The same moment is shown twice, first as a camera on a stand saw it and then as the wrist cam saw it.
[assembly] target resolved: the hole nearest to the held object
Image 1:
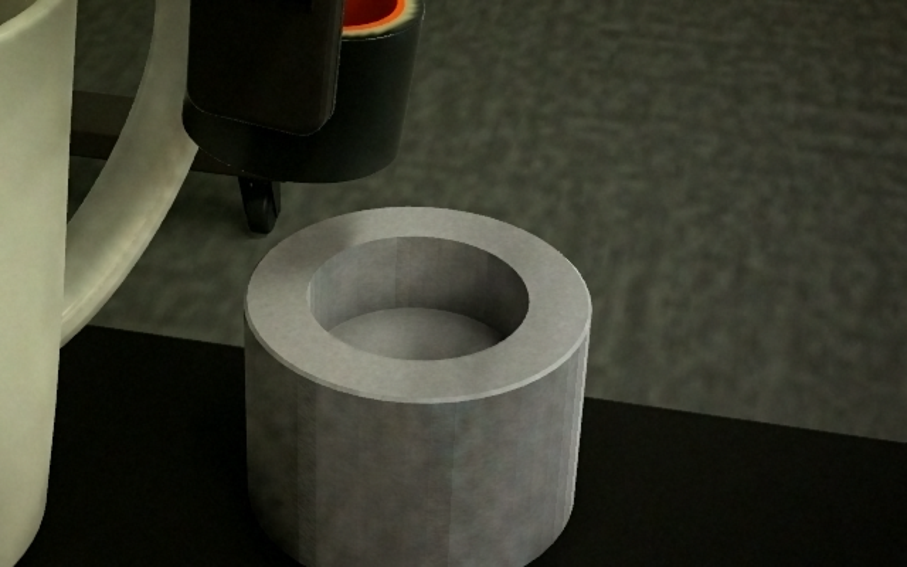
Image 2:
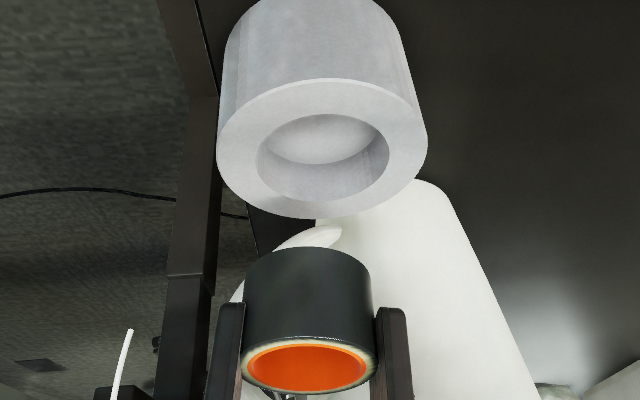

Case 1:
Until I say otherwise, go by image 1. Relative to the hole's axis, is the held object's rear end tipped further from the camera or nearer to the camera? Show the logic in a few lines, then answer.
If it were straight, the held object would be seen about 61° from end-on
It's seen about 63° from end-on
Its rear end leans 63 - 61 = 2° further from the camera, so its leading end points nearer to the camera
=> Further

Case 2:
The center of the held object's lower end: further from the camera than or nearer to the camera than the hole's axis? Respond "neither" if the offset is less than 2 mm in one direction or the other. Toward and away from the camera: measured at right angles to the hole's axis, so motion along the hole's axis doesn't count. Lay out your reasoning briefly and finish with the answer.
Image 1: leading end at (291, 129), hole at (418, 295)
Image 2: leading end at (307, 283), hole at (322, 162)
Let g be the gap along the axis, d the offset away from image 1's camera, and s the offset to the right in image 1
s ≈ -21.3 mm
In image 1 it looks 26.4 mm out along the axis: 0.83 g + 0.56 d + 0.02 s = 26.4
In image 2 it looks -7.3 mm across the axis (right is positive): -0.99 d - 0.17 s = -7.3
Solving: g = 24.9 mm, d = 11.0 mm
=> Further

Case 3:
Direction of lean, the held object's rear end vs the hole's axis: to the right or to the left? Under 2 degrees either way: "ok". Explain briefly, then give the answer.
Leading end at (291, 129)
10 mm back along its center line: (299, 75)
If it were straight, that would be at (291, 75)
The difference has a component of 8.2 px to the right
At about 6.22 px/mm, that's 8.2 / 6.22 = 1.3 mm
Its rear end leans asin(1.3 / 10) = 7° that way, so its leading end points to the left
=> Right

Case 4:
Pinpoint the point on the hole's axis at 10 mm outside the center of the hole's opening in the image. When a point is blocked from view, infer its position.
(420, 244)

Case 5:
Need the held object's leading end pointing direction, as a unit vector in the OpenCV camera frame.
[-0.17, 0.84, 0.52]

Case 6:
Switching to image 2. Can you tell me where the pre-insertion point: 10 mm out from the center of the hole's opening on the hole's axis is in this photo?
(325, 191)

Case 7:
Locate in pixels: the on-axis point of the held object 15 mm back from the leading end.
(307, 331)

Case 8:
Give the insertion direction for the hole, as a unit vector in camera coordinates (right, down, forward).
[-0.07, -0.81, 0.58]

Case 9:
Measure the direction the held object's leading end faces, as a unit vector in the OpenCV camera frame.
[-0.01, -0.74, 0.67]

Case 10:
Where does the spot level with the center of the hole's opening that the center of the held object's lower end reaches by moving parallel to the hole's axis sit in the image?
(304, 211)

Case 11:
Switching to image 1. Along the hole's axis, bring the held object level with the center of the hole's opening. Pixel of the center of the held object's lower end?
(292, 257)

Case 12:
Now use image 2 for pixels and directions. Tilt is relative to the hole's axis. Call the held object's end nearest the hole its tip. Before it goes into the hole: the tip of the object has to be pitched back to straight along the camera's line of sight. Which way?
Toward the lens

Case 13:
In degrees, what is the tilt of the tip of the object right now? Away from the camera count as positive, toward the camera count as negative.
+7°
